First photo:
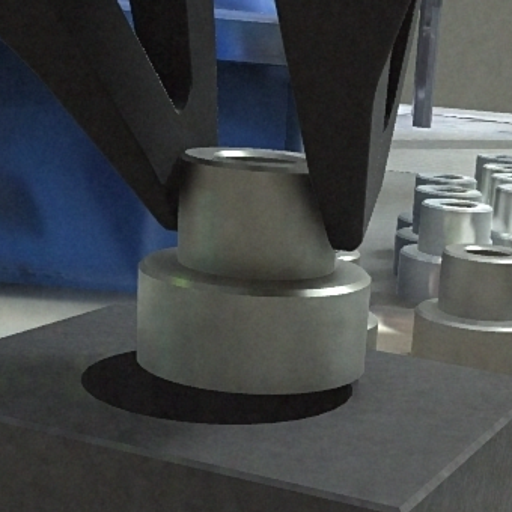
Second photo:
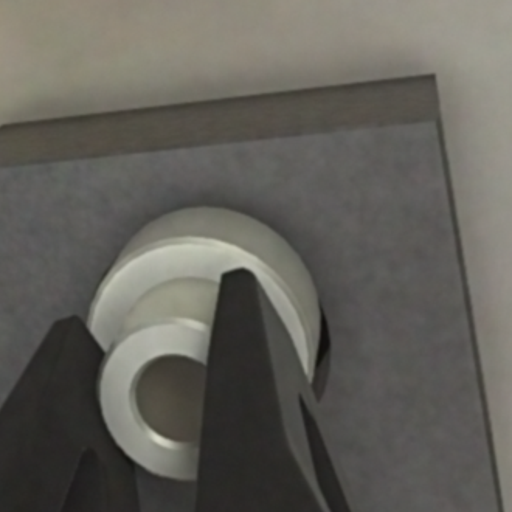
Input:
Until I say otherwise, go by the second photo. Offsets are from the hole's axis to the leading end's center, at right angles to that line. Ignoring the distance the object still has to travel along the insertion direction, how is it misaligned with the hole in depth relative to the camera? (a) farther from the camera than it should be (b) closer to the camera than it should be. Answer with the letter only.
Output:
b

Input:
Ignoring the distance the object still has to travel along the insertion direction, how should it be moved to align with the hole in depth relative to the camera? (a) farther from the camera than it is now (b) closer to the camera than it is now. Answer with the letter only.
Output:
a
